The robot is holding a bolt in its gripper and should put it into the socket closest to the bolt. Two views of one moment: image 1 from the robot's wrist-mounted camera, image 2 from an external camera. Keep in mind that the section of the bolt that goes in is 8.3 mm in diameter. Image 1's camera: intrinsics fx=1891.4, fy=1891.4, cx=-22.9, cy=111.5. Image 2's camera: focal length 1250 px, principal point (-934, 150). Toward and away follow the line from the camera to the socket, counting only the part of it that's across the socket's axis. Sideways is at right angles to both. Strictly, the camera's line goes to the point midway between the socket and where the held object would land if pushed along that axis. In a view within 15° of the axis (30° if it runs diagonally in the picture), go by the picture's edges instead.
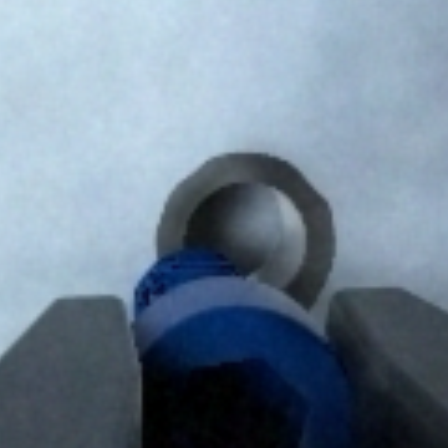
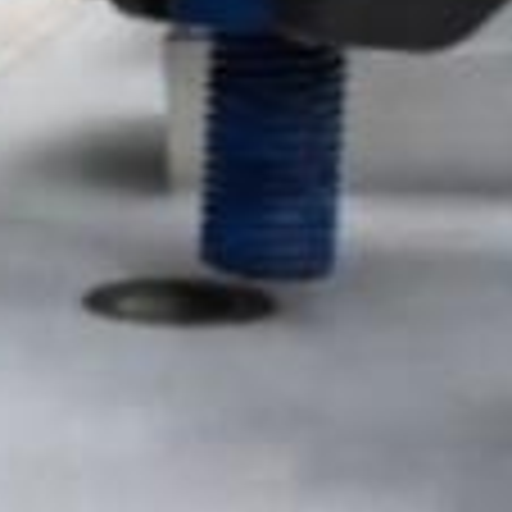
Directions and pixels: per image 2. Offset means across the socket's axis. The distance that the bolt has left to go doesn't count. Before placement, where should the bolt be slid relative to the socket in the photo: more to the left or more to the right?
It should be slid more to the left.
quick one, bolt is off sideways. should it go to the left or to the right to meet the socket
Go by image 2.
to the left
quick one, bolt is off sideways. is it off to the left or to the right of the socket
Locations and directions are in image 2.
to the right
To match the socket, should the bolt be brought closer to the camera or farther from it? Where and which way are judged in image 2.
Farther
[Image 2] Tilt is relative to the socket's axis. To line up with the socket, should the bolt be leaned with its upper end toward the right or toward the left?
Its upper end should be leaned toward the left.
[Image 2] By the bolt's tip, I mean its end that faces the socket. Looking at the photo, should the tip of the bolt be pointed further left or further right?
It should be pointed further right.
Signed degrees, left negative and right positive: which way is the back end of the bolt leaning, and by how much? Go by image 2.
+3°
